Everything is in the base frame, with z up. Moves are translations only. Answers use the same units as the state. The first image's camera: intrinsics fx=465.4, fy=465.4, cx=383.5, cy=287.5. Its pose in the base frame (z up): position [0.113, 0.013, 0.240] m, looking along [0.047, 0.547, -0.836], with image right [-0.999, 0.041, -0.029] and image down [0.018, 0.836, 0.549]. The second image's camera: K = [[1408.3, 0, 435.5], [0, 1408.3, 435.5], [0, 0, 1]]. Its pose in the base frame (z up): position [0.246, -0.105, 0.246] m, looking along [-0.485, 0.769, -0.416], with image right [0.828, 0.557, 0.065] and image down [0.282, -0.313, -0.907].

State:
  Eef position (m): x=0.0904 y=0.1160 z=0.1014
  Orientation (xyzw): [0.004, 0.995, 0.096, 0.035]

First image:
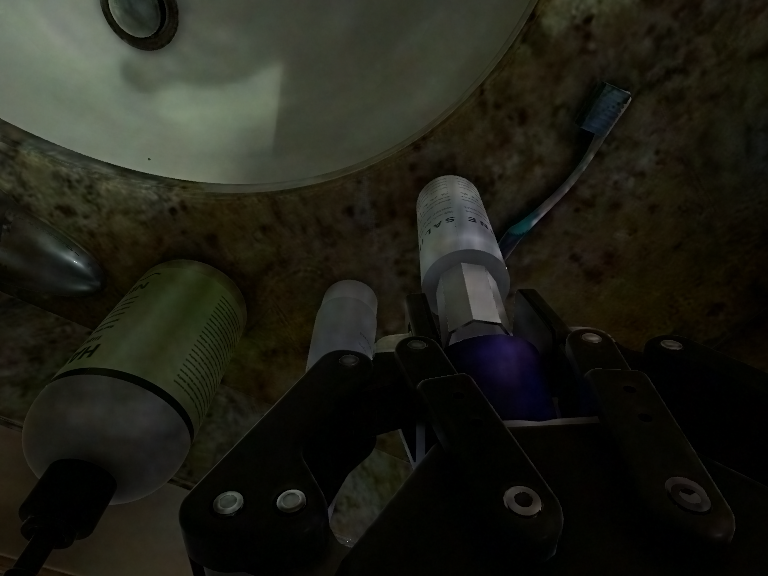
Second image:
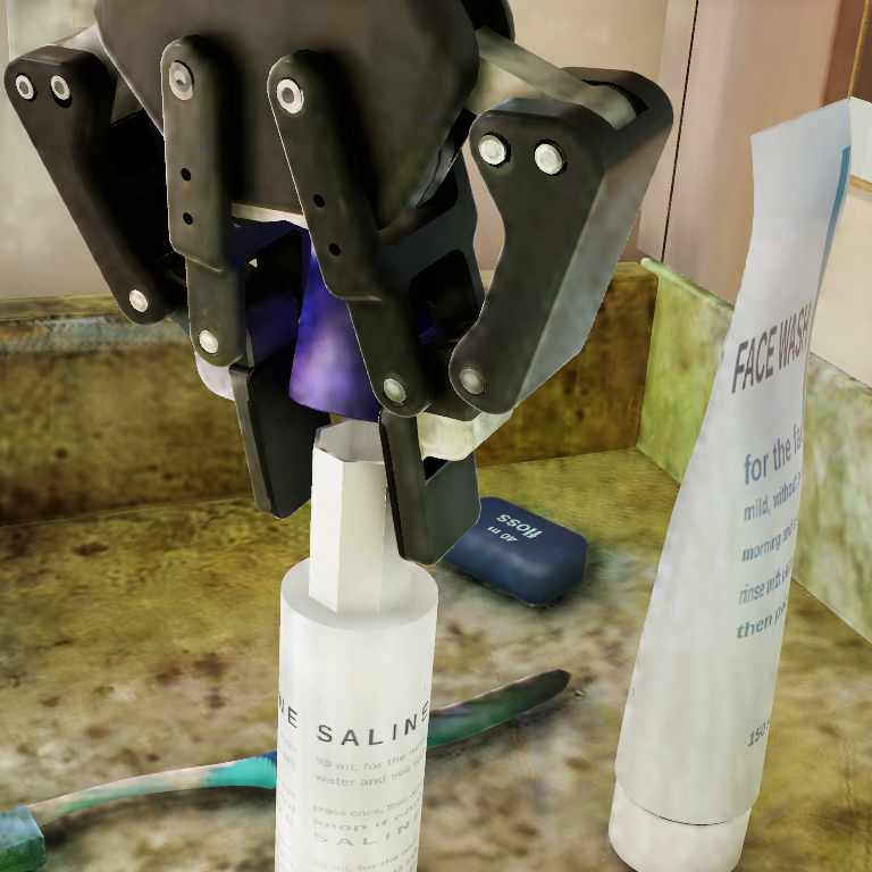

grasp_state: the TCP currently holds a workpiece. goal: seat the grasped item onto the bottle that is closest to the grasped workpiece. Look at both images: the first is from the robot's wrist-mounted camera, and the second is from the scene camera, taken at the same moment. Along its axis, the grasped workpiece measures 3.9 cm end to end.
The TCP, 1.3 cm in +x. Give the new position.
x=0.1034 y=0.1160 z=0.1014
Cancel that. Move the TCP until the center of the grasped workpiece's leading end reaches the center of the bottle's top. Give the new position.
x=0.0913 y=0.1139 z=0.0948
